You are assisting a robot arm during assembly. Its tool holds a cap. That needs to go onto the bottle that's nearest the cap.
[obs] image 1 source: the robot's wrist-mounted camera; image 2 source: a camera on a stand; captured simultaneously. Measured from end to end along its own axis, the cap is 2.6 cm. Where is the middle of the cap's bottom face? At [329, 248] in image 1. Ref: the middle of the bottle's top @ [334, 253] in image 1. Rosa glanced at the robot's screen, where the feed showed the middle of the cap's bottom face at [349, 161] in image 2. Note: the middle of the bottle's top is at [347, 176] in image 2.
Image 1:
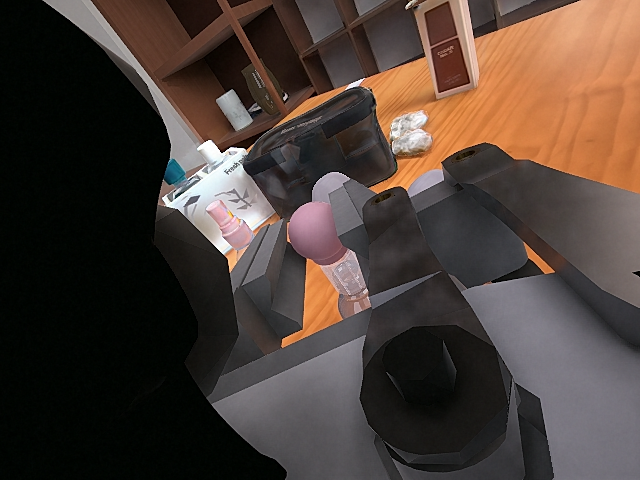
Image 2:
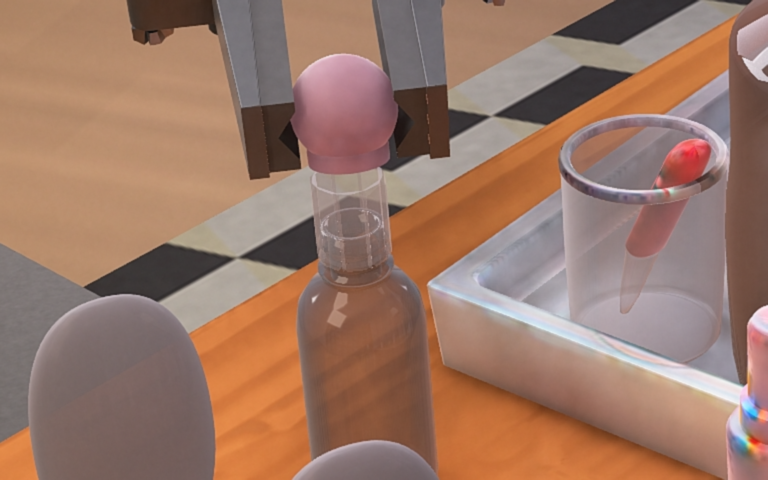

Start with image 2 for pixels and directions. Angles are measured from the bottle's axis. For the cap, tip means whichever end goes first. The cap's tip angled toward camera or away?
toward
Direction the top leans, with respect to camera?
Away from the camera.
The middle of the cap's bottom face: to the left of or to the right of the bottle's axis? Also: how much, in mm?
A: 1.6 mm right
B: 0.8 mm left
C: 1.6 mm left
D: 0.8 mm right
D
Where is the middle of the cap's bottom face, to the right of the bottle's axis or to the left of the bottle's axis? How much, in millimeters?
Right, 0.8 mm
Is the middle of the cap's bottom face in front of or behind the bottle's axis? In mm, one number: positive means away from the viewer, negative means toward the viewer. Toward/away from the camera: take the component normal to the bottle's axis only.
0.1
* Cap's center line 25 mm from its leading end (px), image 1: [304, 212]
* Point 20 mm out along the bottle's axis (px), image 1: [314, 222]
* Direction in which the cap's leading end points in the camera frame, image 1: [0.43, 0.60, 0.68]
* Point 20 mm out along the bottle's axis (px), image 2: [340, 101]
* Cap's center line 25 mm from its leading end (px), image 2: [338, 59]
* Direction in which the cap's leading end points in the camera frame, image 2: [0.10, 0.93, 0.36]
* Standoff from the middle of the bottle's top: 4.0 mm
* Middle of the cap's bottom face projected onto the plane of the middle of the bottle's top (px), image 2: [350, 176]
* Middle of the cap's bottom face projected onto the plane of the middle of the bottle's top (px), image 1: [333, 254]
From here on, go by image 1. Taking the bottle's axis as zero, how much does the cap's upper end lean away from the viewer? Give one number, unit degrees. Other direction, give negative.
-10
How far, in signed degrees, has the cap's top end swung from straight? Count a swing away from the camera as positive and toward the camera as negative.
-10°
